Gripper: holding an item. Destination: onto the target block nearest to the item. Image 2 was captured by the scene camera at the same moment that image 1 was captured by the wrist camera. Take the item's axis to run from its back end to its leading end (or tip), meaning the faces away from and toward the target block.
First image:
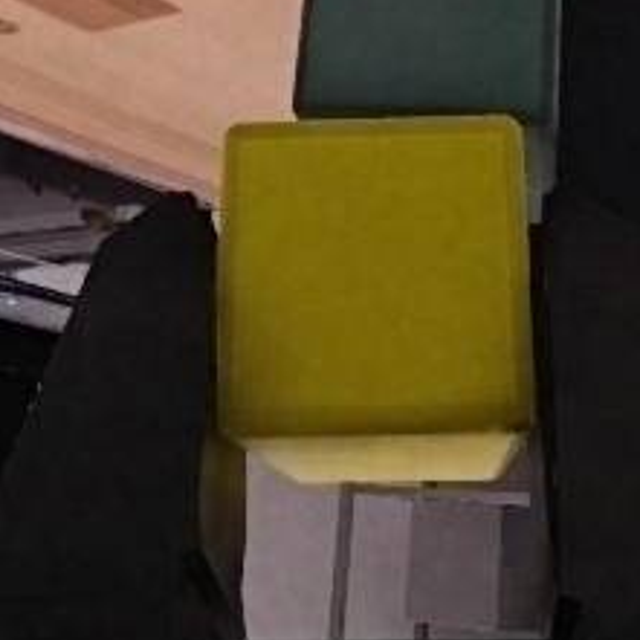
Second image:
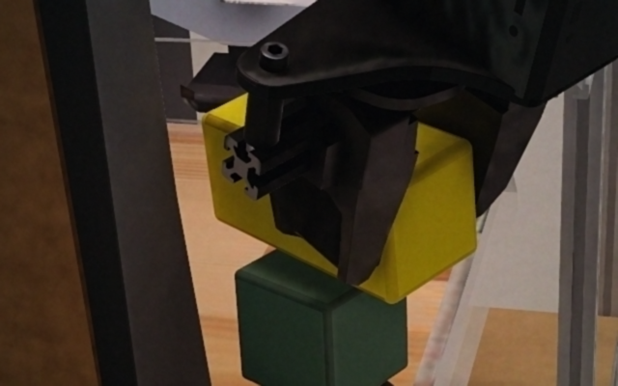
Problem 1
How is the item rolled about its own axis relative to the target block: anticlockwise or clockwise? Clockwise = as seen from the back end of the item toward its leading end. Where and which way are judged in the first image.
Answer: Clockwise
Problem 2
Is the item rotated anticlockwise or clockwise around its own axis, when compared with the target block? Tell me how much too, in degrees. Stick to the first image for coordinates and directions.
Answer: Clockwise, 5°
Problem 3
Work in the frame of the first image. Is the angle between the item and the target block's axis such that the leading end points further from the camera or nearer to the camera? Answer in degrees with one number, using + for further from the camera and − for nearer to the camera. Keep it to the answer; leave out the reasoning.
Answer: 1
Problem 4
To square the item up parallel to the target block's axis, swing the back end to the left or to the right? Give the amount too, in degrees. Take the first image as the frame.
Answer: Left, 5°
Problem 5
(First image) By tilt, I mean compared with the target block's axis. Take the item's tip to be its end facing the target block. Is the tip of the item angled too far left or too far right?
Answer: Too far left
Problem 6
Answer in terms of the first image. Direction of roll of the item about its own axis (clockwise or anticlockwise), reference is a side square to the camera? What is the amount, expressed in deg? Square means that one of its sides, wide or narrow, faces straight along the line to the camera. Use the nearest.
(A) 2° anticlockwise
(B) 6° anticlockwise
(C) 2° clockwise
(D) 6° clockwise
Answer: A
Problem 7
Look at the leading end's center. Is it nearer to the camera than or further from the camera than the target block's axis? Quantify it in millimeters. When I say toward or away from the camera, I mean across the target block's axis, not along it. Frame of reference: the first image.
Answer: Nearer, 2.1 mm
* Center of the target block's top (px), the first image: (431, 158)
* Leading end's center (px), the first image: (383, 200)
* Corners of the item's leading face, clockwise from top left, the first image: (220, 116), (521, 108), (495, 257), (290, 262)
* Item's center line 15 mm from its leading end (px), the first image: (385, 330)
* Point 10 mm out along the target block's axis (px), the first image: (426, 241)
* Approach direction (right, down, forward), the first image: [0.08, -0.93, 0.36]
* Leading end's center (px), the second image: (342, 236)
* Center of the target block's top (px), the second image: (320, 264)
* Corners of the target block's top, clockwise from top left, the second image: (230, 270), (314, 224), (409, 258), (326, 308)
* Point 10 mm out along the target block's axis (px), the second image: (318, 226)
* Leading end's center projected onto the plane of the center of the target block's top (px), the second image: (343, 259)
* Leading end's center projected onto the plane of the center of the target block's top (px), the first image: (387, 150)
